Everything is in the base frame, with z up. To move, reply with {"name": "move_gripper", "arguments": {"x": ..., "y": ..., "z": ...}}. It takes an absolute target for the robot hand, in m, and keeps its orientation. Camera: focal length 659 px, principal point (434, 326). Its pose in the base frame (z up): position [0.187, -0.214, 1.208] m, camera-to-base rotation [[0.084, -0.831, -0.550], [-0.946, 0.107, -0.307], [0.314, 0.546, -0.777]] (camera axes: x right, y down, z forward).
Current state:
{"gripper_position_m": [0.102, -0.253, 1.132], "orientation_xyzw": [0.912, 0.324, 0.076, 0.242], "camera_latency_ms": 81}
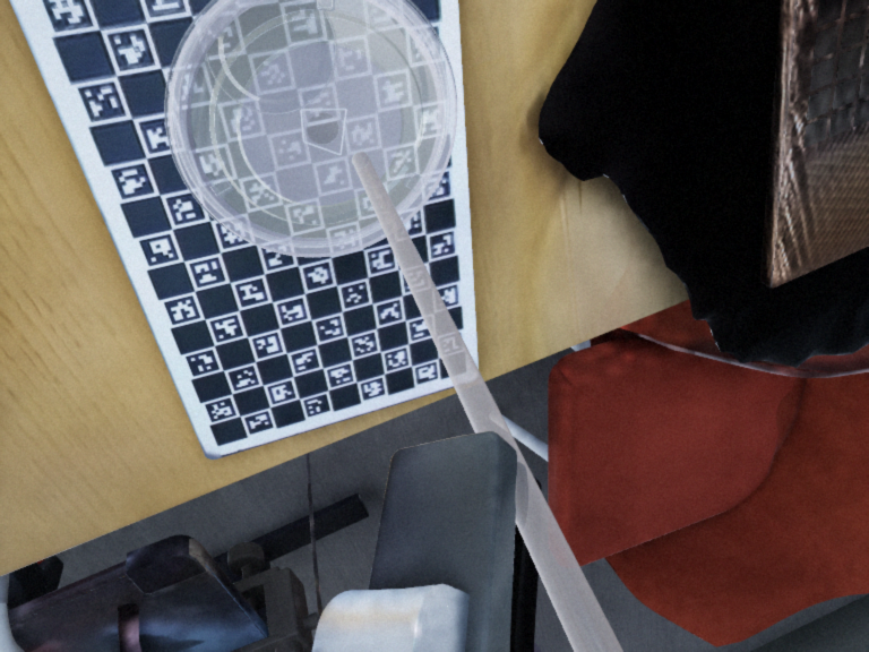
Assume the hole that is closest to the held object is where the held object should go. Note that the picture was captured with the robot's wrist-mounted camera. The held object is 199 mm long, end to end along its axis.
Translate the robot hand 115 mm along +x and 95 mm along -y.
{"name": "move_gripper", "arguments": {"x": 0.217, "y": -0.348, "z": 1.132}}
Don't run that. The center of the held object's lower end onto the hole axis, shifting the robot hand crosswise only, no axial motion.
{"name": "move_gripper", "arguments": {"x": 0.108, "y": -0.245, "z": 1.132}}
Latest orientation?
[0.912, 0.324, 0.076, 0.242]
